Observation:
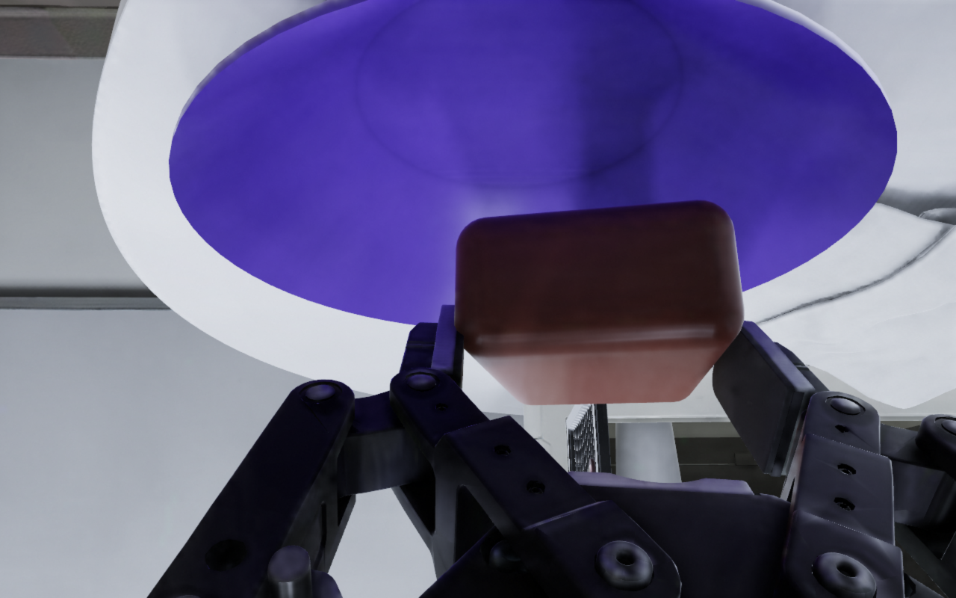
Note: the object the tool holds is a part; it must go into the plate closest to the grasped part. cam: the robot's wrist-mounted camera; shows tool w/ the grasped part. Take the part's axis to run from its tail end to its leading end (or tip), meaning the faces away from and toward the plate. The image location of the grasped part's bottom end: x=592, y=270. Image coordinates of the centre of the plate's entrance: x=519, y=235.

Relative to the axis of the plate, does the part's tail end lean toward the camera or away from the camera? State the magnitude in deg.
2.4° away

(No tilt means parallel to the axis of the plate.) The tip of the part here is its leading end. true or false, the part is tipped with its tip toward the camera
true

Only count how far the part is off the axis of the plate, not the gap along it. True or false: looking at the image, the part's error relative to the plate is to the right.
True

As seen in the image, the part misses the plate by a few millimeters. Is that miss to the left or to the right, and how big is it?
To the right, 22 mm
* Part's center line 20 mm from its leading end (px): x=596, y=333
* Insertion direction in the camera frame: [0.00, -0.94, 0.34]
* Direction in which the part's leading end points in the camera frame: [0.00, -0.95, 0.30]
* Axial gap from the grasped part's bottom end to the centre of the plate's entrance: 12 mm
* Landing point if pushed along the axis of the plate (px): x=590, y=233
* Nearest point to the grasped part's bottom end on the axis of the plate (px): x=520, y=272
